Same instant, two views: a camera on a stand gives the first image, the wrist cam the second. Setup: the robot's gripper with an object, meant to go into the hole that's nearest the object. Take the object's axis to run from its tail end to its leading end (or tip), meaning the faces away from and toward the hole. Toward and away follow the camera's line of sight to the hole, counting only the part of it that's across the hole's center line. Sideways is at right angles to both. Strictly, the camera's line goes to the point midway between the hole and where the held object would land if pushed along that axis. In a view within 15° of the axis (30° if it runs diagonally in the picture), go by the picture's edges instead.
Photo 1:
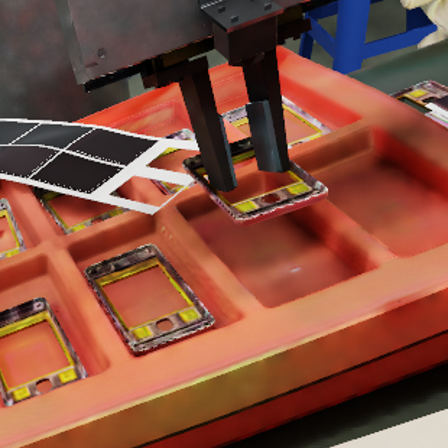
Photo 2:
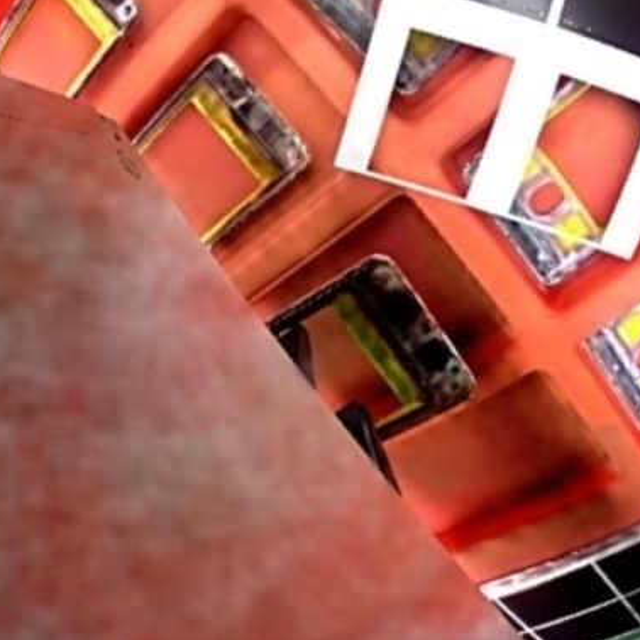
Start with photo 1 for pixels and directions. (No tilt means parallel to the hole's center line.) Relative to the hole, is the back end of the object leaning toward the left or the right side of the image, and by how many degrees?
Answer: Toward the left side, 2 degrees

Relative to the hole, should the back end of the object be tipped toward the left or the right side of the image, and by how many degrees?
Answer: Toward the right side, 2 degrees

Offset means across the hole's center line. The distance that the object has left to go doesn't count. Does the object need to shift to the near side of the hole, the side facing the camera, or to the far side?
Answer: near

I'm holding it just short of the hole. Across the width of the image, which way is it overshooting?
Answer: To the left.

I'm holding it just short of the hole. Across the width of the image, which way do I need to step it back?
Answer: To the right.

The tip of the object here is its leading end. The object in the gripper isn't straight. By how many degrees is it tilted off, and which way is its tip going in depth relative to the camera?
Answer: 4°, tip toward the camera

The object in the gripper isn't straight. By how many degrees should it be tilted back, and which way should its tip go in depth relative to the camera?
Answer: 4°, tip away from the camera

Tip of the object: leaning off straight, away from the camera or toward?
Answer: Toward

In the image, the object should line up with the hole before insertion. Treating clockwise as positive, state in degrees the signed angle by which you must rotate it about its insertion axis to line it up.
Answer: -5°

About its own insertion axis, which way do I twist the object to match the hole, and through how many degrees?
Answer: Counterclockwise, through 5 degrees.

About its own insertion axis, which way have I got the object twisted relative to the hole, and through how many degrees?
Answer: Clockwise, through 5 degrees.
